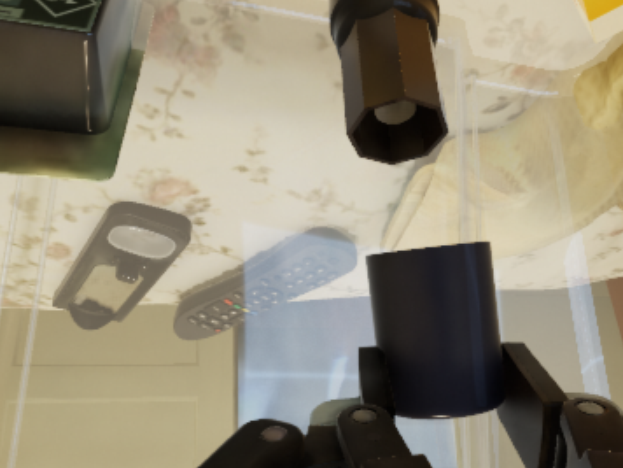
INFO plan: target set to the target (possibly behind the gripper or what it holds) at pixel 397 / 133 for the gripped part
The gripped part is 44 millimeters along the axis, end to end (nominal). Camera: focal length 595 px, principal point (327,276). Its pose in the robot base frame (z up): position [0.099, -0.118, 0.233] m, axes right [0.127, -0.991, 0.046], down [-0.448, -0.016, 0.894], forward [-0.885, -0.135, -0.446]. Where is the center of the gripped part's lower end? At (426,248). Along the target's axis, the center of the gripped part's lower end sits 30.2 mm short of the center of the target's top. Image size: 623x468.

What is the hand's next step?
Tilt the gripped part's back end 27 degrees toward the camera, pivoting on its leading end. Shift the gripped part 3.7 mm left and 14.1 mm toward the camera. Then slide it straight on.
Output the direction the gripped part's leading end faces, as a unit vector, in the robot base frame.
[0.44, 0.13, -0.89]
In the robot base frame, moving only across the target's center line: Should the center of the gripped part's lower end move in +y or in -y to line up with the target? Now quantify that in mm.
+y, 8.1 mm
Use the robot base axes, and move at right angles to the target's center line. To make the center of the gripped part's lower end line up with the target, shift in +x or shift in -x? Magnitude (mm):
+x, 12.1 mm
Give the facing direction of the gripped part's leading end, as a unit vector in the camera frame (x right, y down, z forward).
[-0.11, -0.99, -0.01]
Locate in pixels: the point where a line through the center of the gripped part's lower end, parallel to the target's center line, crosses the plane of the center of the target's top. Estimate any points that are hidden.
(414,161)
